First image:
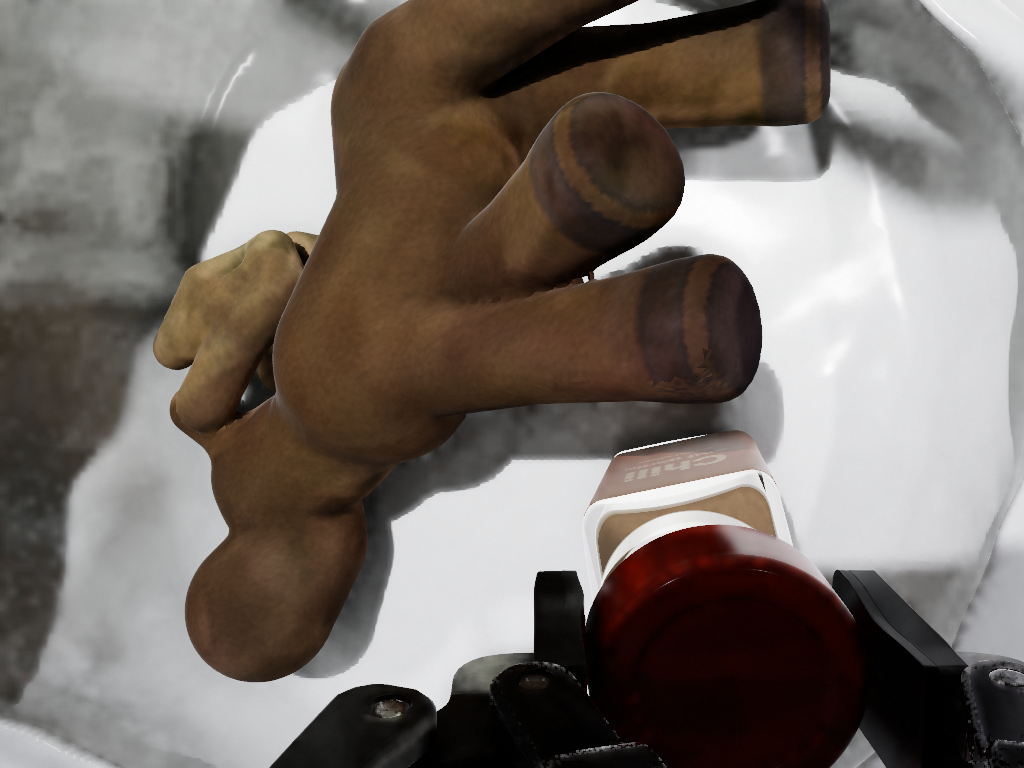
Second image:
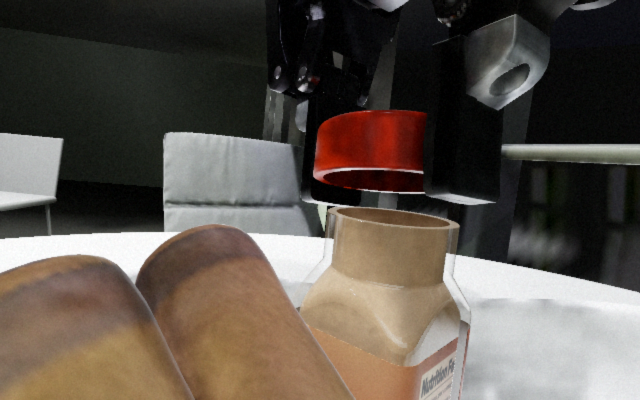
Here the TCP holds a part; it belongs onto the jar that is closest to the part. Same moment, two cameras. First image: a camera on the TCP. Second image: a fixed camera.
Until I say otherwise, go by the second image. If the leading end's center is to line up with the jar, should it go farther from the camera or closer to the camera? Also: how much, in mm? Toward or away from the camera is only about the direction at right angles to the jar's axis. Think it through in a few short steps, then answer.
The second image: leading end at (387, 182), jar at (391, 215)
The first image: leading end at (711, 644), jar at (697, 629)
Let g be the gap along the axis, d the offset away from the second image's camera, and s the offset to the right in the second image
s ≈ -2.3 mm
In the second image it looks 9.6 mm out along the axis: 0.99 g + 0.13 d = 9.6
In the first image it looks 2.4 mm across the axis (right is positive): 0.68 d - 0.74 s = 2.4
Solving: g = 9.6 mm, d = 1.0 mm
So: closer, 1.0 mm

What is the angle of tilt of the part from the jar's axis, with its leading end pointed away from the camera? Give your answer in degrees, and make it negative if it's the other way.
-12

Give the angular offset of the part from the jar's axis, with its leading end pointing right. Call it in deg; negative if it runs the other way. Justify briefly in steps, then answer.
Leading end at (387, 182)
10 mm back along its center line: (389, 149)
If it were straight, that would be at (391, 148)
The difference has a component of 1.4 px left
At about 3.43 px/mm, that's 1.4 / 3.43 = 0.4 mm
Its tail end leans asin(0.4 / 10) = 2° that way, so its leading end points right
So: 2
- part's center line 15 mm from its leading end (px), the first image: (731, 690)
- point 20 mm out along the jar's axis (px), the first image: (698, 671)
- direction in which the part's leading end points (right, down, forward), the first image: [0.02, -0.19, 0.98]
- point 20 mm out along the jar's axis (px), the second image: (399, 147)
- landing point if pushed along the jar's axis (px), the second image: (383, 214)
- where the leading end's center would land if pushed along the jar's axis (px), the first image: (710, 626)

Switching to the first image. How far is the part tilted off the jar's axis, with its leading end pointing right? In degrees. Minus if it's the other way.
-10

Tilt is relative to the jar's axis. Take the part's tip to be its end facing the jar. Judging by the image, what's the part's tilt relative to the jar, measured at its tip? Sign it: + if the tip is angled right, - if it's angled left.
-10°
